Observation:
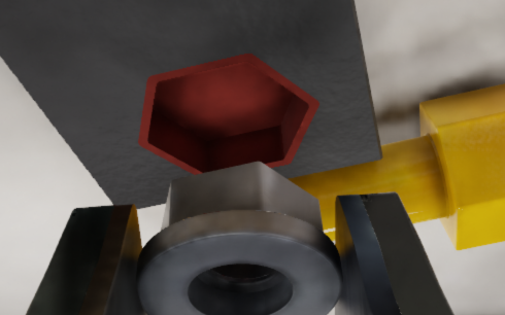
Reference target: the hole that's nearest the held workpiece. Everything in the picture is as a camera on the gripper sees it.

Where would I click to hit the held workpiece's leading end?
(236, 214)
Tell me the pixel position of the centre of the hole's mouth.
(225, 123)
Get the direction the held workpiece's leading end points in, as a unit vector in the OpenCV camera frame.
[-0.06, -0.75, 0.66]
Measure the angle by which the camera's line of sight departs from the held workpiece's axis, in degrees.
51°
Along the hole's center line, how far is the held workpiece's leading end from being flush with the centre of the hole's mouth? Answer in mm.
17.8 mm
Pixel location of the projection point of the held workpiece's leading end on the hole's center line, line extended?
(230, 227)
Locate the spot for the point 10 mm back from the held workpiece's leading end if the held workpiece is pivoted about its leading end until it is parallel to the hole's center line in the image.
(240, 284)
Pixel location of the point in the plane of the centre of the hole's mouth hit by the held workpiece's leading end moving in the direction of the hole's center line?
(230, 110)
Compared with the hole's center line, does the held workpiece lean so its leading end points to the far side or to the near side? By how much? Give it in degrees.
far side, 5°
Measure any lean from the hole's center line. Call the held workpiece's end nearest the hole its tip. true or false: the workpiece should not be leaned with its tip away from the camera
true
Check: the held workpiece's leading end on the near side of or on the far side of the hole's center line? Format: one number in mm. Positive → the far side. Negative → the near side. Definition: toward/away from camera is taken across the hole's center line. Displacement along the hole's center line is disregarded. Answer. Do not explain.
-2.8
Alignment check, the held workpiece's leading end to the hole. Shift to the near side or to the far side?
far side
